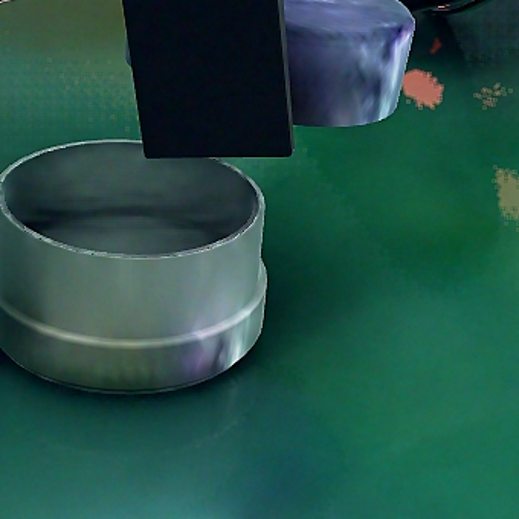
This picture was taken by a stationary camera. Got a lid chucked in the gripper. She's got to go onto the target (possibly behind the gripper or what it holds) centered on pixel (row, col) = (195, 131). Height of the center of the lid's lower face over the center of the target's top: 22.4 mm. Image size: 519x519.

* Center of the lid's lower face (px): [262, 74]
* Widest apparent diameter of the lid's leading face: 277 px
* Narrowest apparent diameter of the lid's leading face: 82 px
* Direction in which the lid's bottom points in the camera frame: [-0.21, 0.89, 0.39]
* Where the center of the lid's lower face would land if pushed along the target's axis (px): [255, 164]
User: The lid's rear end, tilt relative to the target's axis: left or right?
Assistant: Right
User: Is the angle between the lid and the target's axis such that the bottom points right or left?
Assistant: Left
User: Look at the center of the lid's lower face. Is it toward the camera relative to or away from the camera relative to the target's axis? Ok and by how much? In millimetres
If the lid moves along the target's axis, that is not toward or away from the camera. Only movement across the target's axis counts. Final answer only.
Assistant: Away, 20.5 mm
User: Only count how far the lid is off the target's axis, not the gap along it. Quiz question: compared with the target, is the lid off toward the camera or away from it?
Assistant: Away from it
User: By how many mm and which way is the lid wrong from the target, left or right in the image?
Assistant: 27.1 mm right
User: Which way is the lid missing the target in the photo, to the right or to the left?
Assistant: It's missing it to the right.
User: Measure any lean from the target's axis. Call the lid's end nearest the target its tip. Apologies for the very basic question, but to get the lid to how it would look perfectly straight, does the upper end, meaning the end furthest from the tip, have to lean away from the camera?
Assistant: No
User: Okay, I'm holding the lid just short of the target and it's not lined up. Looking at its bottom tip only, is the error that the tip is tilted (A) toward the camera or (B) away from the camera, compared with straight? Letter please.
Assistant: A
